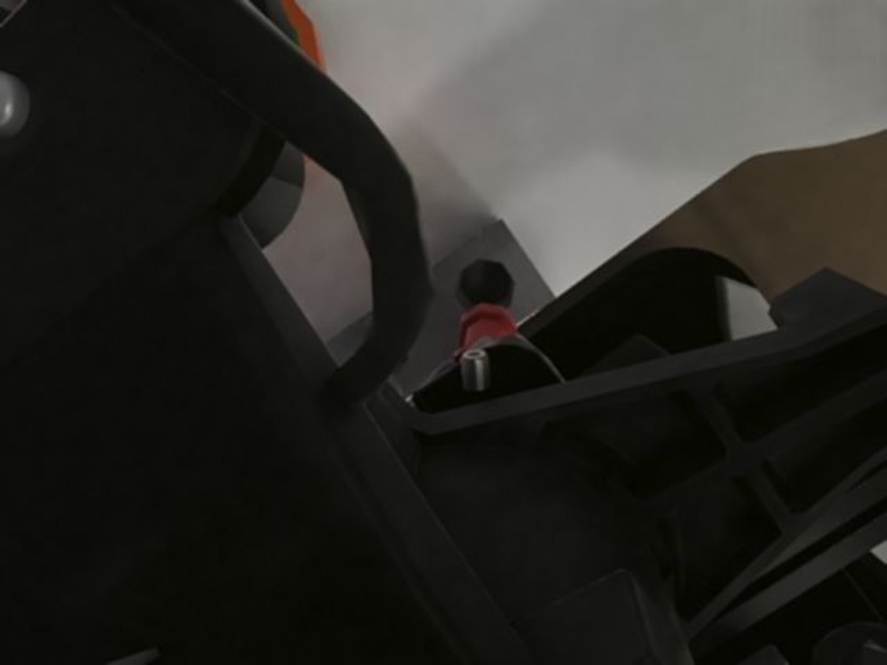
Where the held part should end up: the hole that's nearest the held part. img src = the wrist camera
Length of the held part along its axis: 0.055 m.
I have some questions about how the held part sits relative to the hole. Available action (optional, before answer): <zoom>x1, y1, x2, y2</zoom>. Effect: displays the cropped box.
<zoom>380, 210, 610, 440</zoom>
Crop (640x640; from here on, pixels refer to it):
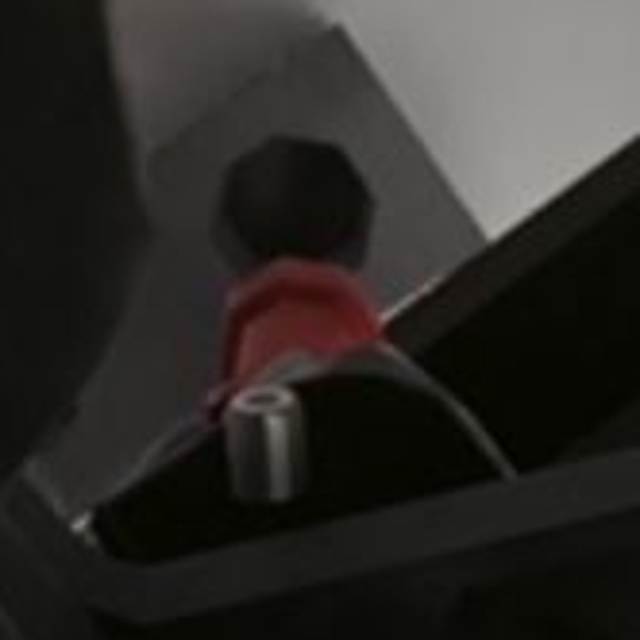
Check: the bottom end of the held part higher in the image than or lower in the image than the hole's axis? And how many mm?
Lower, 12.2 mm
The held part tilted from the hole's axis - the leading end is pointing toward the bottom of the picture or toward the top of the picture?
Up
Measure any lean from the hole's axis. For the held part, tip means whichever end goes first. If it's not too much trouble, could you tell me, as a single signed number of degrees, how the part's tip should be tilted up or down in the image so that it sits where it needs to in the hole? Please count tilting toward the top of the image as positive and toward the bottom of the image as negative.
-11°
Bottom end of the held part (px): (300,331)
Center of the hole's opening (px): (292,218)
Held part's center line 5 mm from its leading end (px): (299,344)
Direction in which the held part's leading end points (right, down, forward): [0.09, -0.33, 0.94]
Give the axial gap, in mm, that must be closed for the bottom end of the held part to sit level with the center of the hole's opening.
Hard to tell from nearly end-on: probably 8 to 34 mm. A look from the side would settle it.
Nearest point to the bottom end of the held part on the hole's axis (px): (290,233)
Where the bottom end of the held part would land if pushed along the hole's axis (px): (301,308)
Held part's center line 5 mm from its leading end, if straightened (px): (300,337)
